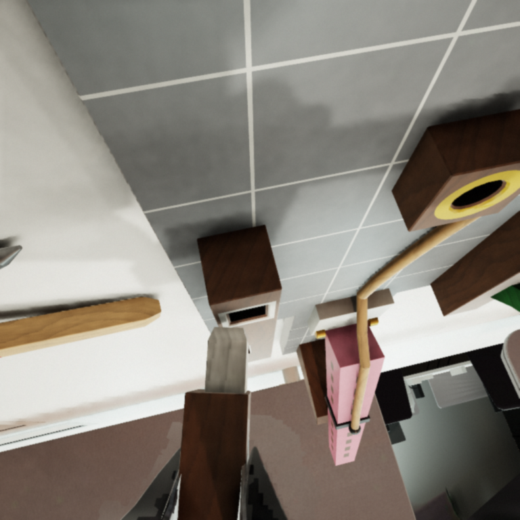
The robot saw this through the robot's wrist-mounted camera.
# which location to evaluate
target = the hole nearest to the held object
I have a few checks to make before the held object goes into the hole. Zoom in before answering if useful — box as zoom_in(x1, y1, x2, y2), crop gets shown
zoom_in(100, 240, 380, 520)
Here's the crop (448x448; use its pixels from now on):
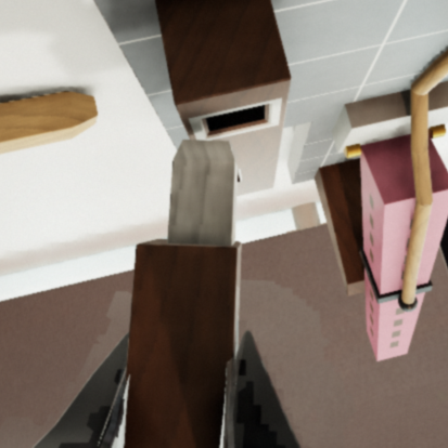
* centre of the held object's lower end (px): (208, 143)
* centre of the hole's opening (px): (237, 121)
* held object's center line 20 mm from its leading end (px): (201, 269)
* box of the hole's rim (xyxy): [202, 104, 269, 137]
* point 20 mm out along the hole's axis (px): (263, 237)
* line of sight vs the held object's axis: 84 degrees
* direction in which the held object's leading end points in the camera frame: [0.03, -0.96, 0.28]
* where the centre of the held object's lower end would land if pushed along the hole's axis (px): (204, 124)
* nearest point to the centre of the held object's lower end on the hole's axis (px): (241, 139)
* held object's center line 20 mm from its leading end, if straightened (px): (232, 266)
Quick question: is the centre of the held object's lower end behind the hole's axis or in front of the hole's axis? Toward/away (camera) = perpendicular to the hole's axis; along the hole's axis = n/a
in front
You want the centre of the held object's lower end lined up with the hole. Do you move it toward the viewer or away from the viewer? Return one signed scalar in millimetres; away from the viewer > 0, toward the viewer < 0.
3
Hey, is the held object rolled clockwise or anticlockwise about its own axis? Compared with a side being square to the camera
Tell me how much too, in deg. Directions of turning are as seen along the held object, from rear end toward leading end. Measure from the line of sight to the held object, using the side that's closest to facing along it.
5 degrees anticlockwise
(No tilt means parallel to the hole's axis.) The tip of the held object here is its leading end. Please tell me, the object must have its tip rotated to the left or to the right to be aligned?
To the left.
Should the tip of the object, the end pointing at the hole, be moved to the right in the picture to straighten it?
No
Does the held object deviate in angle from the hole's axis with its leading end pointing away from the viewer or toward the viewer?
toward
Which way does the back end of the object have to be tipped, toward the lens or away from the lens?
Toward the lens
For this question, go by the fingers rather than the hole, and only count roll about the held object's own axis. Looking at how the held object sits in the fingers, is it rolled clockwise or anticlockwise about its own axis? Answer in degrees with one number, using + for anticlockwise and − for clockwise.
0
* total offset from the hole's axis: 6 mm
